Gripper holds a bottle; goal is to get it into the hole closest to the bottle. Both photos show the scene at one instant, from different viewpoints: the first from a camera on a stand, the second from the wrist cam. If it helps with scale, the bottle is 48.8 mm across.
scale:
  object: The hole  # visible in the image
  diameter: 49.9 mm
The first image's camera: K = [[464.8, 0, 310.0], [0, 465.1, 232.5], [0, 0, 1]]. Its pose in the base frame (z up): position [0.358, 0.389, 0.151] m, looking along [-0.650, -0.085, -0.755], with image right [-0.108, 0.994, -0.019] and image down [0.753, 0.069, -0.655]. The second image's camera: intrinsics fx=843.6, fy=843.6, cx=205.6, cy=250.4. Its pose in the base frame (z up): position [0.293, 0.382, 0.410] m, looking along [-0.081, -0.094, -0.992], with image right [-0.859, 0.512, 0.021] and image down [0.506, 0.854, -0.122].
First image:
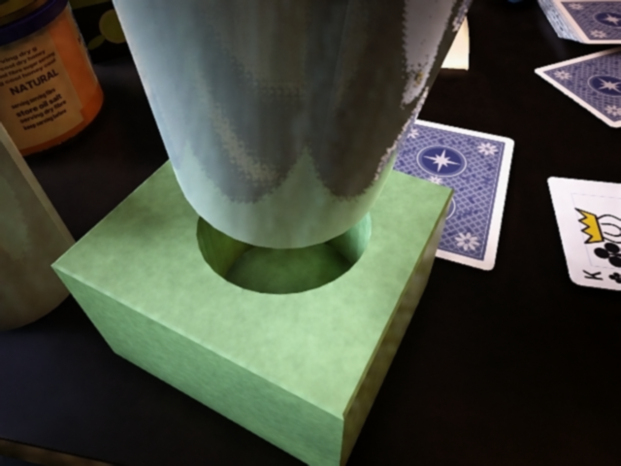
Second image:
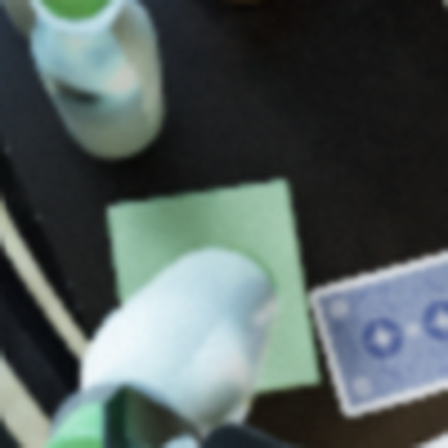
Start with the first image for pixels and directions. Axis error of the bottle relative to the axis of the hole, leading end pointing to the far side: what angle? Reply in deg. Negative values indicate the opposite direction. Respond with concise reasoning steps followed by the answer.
If it were straight, the bottle would be seen about 51° from end-on
It's seen about 33° from end-on
Its top leans 51 - 33 = 18° to the near side, so its leading end points to the far side
Final answer: 18
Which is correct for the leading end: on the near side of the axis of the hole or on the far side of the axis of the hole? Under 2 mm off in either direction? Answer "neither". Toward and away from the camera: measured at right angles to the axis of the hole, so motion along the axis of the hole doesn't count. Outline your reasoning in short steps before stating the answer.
Leading end at [282, 148], hole at [284, 221]
Gap along the axis ≈ 31.3 mm
Pushed straight in, it lands at [289, 237]
Its miss has a component of 16.5 px to the near side
Scale that way ≈ 2.63 px/mm
Offset = 16.5 / 2.63 = 6.3 mm
Final answer: Near side
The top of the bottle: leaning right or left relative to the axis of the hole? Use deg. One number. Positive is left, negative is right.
-4
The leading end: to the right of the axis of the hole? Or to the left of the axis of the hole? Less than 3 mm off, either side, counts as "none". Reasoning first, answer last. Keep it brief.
Leading end at [282, 148], hole at [284, 221]
Gap along the axis ≈ 31.3 mm
Pushed straight in, it lands at [289, 237]
Its miss has a component of 4.5 px right
Scale that way ≈ 3.52 px/mm
Offset = 4.5 / 3.52 = 1.3 mm
Final answer: none
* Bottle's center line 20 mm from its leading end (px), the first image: [285, 90]
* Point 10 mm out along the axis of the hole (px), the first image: [281, 196]
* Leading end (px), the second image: [215, 311]
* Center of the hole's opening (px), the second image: [222, 302]
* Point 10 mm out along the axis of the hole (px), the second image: [223, 301]
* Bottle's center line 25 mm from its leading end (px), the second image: [204, 326]
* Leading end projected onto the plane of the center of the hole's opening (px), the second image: [213, 314]
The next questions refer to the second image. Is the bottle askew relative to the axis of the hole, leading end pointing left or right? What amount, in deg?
11° right
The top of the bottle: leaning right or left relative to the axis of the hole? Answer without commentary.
Left
